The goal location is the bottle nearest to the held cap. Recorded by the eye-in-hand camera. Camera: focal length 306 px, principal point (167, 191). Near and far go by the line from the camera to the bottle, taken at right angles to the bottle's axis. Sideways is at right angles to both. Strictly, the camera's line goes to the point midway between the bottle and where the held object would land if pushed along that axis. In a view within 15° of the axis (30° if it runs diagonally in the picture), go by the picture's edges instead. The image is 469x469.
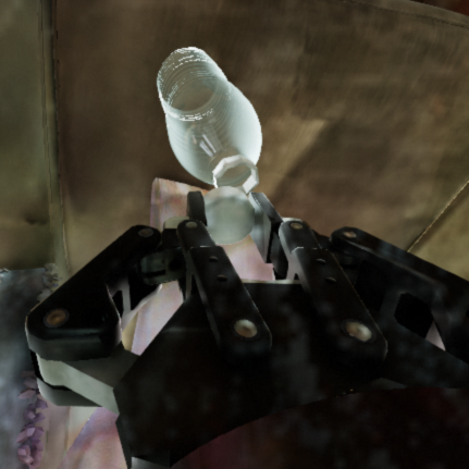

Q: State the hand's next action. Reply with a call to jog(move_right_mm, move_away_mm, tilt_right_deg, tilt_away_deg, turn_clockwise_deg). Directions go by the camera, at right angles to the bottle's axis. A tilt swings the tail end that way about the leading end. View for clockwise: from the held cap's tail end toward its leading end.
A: jog(13.0, -8.4, -1, 15, 0)
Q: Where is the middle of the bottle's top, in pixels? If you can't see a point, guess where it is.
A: (237, 181)
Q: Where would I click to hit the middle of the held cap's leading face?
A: (223, 211)
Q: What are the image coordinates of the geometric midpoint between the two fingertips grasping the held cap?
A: (223, 207)
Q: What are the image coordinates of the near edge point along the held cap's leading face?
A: (213, 188)
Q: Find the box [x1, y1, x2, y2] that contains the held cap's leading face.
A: [196, 186, 250, 234]
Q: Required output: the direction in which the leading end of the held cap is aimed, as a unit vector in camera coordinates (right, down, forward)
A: [0.00, -0.38, 0.93]
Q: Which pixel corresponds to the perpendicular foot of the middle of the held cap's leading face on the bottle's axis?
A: (242, 191)
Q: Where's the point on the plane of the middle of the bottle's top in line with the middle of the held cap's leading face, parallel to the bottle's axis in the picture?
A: (220, 201)
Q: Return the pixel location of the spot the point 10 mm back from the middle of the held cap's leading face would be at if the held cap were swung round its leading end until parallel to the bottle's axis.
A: (228, 223)
